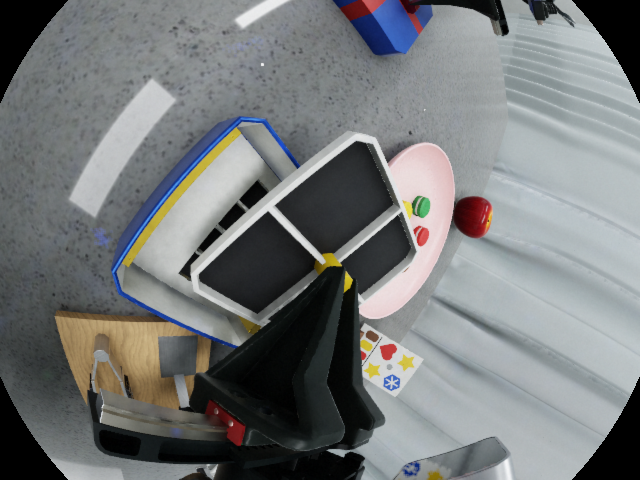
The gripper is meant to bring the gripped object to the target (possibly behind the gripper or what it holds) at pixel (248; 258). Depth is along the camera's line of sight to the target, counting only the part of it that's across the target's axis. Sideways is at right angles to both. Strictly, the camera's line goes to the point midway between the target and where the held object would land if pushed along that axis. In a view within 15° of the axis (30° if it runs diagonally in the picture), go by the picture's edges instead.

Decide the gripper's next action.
Tilt the gripped object's back end 16.5° up in the image, pivoting on its leading end. Shift the gripped object 27 mm down in the image and 26 mm toward the camera. Then push it straight in.
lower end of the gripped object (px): [323, 259]
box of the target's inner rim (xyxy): [107, 109, 349, 353]
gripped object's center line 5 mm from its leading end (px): [326, 264]
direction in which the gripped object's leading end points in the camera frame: [-0.40, -0.55, 0.74]
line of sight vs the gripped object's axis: 46.8°
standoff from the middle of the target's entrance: 21 mm
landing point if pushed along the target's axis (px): [302, 245]
